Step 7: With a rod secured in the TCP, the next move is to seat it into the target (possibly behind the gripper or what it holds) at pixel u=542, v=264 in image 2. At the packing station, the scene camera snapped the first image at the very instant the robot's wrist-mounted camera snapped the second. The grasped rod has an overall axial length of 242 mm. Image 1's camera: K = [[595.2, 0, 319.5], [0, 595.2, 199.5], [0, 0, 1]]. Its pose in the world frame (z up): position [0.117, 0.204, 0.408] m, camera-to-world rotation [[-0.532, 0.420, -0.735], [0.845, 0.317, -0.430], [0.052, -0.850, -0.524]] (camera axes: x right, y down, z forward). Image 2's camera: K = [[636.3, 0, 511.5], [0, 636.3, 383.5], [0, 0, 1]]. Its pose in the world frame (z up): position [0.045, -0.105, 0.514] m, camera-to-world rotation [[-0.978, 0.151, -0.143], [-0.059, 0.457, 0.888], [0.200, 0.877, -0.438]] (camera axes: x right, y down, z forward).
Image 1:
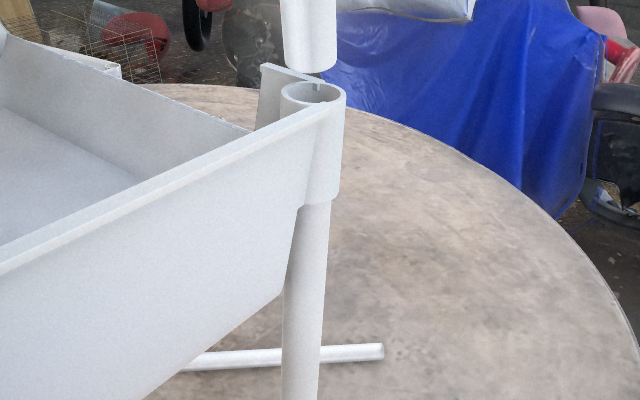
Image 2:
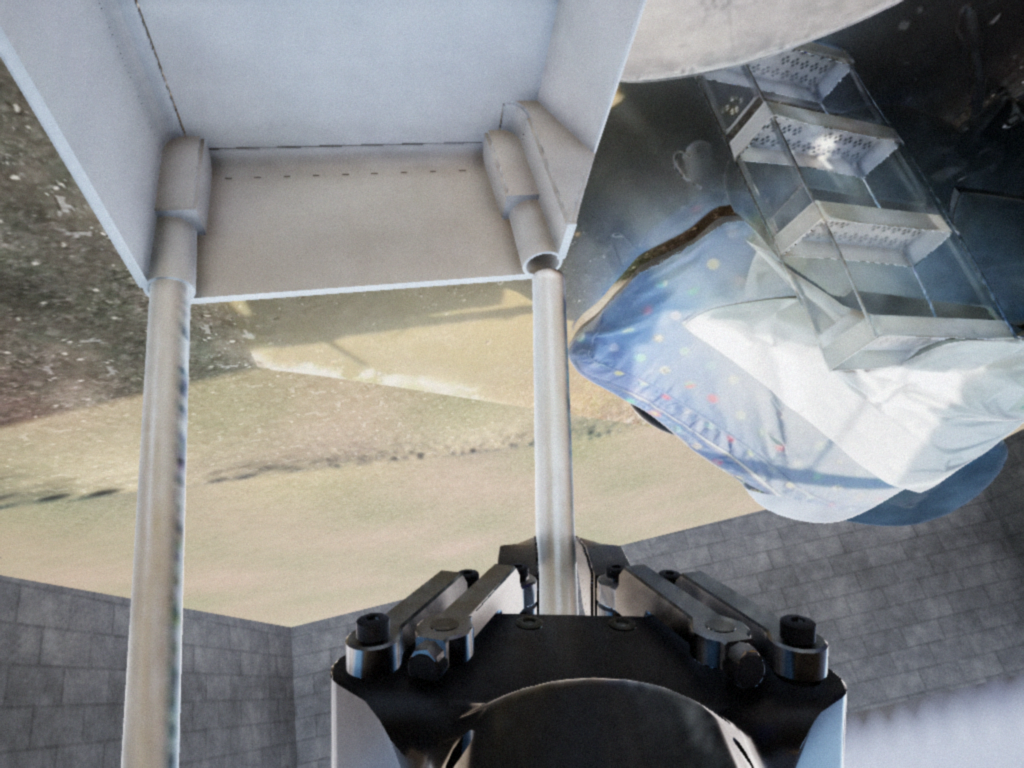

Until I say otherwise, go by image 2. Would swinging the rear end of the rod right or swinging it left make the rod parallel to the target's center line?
right

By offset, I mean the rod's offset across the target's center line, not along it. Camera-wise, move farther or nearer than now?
Farther
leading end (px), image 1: (310, 60)
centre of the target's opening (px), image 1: (313, 92)
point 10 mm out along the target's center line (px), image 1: (315, 57)
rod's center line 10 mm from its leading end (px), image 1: (309, 26)
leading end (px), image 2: (548, 277)
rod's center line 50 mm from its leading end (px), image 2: (551, 380)
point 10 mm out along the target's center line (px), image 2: (547, 282)
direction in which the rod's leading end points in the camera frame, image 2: [0.00, -0.90, 0.43]
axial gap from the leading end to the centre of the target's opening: 8.6 mm
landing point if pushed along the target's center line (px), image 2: (544, 262)
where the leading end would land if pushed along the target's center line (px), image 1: (309, 90)
